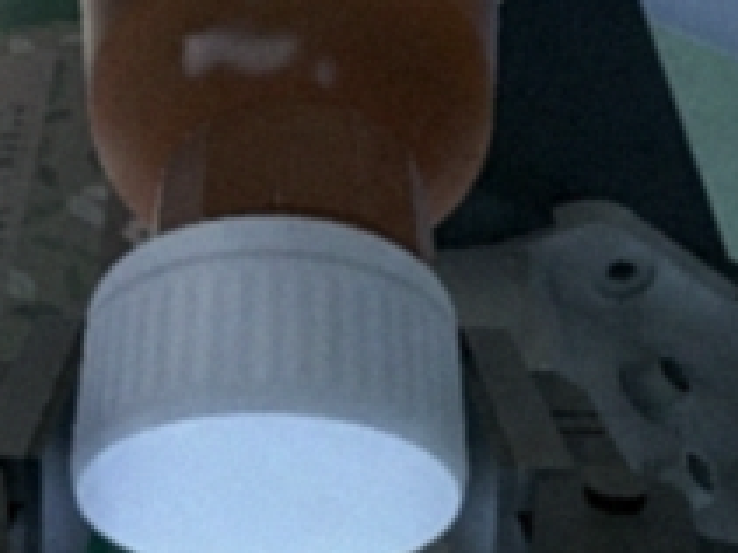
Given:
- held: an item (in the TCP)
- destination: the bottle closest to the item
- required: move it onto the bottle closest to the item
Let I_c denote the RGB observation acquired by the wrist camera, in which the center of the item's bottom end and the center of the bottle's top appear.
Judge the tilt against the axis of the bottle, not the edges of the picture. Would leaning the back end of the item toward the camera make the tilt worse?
No

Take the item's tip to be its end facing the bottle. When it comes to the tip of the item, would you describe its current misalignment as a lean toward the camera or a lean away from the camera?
Toward

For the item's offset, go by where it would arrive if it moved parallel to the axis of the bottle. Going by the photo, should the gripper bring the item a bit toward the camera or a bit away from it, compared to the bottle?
A bit away from the camera, 5.5 mm.

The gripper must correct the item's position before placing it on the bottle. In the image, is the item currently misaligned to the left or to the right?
To the left

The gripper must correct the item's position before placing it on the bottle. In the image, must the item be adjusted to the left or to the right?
To the right
